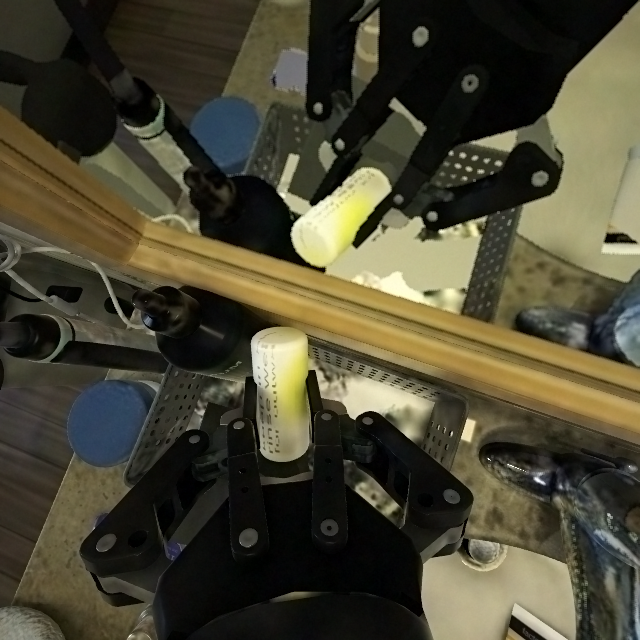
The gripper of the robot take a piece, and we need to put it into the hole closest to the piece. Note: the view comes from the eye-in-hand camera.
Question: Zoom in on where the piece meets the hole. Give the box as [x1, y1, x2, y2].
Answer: [160, 290, 430, 560]
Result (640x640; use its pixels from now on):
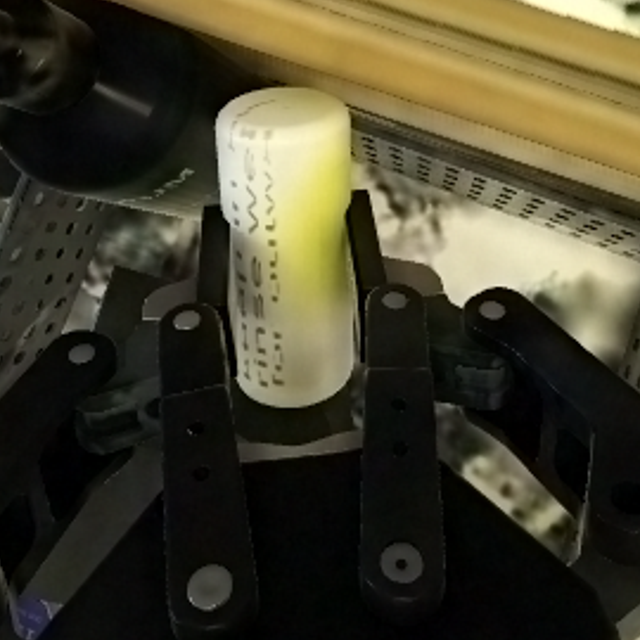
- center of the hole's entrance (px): (275, 413)
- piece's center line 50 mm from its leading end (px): (284, 210)
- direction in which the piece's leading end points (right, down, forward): [0.02, 0.93, 0.36]
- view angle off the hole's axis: 55.9 deg

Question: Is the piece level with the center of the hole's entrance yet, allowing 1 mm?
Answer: no
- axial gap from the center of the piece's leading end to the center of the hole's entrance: 15 mm
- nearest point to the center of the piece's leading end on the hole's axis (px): (294, 368)
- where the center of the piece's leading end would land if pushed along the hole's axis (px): (275, 419)

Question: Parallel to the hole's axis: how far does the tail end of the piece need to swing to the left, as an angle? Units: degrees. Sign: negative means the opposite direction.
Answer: -21.5

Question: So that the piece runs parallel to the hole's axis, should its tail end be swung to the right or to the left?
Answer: right

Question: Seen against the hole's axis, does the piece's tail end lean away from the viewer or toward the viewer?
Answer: toward

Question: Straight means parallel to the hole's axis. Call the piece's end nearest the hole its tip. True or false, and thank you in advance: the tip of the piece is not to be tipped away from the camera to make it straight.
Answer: True
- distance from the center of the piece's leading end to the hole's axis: 2 mm
